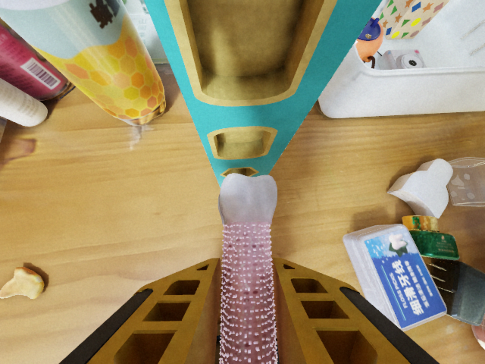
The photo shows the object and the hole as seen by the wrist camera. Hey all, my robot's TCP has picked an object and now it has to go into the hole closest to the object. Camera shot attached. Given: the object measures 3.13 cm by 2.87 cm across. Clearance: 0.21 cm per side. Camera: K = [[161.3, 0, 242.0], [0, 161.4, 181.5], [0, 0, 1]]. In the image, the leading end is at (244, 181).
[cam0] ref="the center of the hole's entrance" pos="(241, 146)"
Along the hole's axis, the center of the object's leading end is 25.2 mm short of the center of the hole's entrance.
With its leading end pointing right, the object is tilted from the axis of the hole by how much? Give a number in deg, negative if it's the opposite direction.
+5
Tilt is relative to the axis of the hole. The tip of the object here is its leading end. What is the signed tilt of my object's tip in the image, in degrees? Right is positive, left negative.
5°
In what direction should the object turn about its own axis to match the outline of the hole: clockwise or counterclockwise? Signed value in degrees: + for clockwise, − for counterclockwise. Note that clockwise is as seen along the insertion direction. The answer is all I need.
-8
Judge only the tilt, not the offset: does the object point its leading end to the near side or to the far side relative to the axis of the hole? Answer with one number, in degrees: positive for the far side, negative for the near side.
+1
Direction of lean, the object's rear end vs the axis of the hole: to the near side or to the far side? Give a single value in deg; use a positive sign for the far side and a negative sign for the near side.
-1
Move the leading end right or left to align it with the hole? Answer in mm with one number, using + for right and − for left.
+0.2
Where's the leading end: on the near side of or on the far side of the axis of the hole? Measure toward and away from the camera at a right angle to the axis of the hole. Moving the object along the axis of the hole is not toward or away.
near side
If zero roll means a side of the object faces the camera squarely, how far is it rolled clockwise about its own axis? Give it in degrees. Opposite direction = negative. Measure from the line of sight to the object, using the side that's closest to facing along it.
+12
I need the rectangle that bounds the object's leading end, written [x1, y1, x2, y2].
[222, 171, 274, 188]
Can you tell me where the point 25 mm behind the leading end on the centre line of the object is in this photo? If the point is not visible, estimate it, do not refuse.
(245, 227)
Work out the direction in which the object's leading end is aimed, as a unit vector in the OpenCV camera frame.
[-0.01, -0.96, 0.27]
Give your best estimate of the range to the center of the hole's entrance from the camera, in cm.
10.6 cm
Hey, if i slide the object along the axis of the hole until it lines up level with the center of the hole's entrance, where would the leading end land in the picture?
(241, 141)
